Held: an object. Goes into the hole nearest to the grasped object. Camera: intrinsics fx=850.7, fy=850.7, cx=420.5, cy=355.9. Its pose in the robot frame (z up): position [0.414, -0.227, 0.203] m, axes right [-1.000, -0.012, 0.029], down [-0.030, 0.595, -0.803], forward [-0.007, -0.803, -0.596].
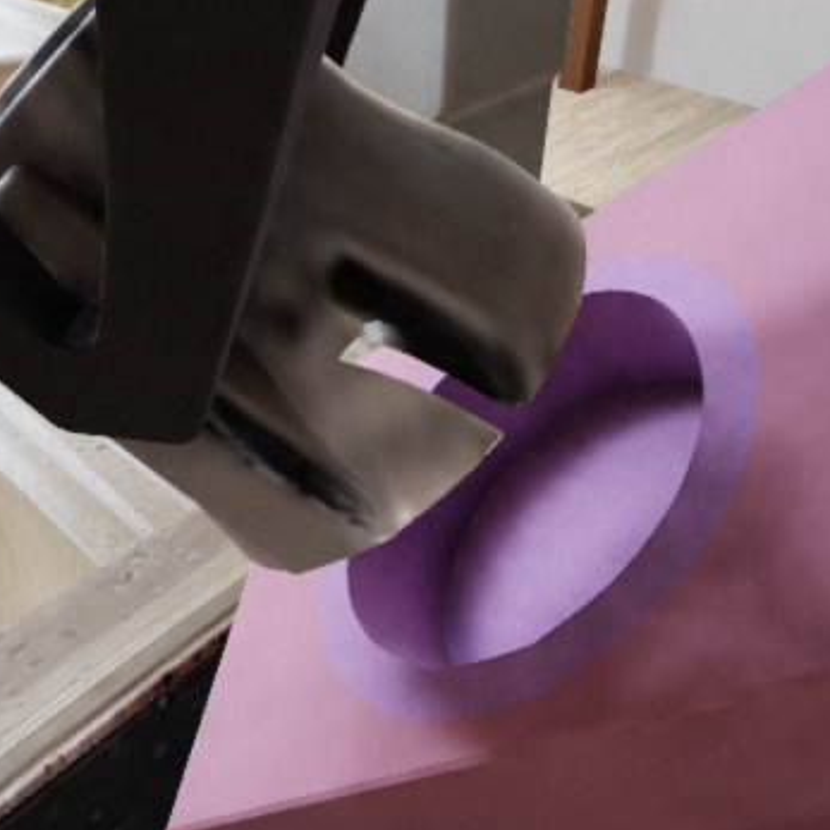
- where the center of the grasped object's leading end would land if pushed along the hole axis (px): [513, 474]
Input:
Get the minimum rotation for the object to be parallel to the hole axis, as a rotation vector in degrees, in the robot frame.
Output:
[0, 1, 0]
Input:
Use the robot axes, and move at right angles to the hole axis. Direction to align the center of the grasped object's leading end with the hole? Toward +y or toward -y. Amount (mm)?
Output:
-y, 4.0 mm
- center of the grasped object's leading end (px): [395, 373]
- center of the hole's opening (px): [501, 462]
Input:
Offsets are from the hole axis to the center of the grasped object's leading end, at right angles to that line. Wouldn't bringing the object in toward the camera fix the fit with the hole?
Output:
No
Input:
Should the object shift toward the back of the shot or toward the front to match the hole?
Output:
Toward the back
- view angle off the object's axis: 64 deg
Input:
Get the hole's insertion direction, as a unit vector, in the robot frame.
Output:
[-0.70, 0.00, -0.72]
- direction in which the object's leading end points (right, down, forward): [0.67, 0.60, 0.44]
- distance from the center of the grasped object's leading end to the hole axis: 4.4 mm
